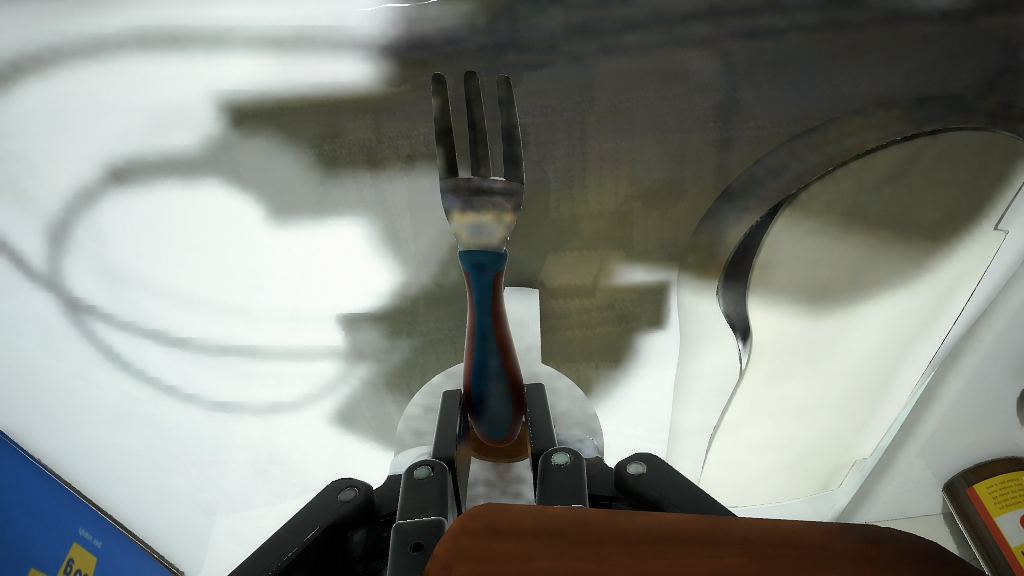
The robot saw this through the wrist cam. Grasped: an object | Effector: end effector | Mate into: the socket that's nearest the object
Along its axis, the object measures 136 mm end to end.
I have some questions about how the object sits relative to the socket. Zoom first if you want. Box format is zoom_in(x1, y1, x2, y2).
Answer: zoom_in(370, 310, 600, 540)
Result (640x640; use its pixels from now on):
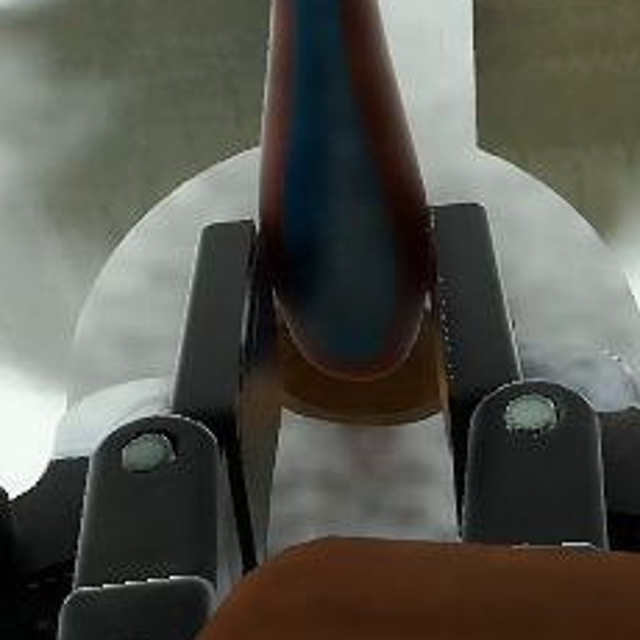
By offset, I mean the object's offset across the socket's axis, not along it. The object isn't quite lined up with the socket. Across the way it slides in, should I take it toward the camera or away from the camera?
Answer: away
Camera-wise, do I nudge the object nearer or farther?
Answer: farther
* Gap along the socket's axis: 3.1 mm
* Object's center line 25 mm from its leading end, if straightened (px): (349, 257)
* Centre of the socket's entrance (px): (358, 357)
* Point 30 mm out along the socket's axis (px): (351, 223)
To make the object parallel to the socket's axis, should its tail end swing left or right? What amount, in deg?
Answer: 0 degrees
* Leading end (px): (355, 368)
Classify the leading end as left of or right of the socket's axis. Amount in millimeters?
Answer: Left, 0.5 mm
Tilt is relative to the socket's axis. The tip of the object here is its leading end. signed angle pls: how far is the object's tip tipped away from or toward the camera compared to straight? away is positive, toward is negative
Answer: -3°
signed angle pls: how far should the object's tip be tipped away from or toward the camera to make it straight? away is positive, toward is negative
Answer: +3°
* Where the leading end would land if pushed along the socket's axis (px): (356, 381)
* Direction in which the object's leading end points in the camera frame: [0.02, 0.73, 0.69]
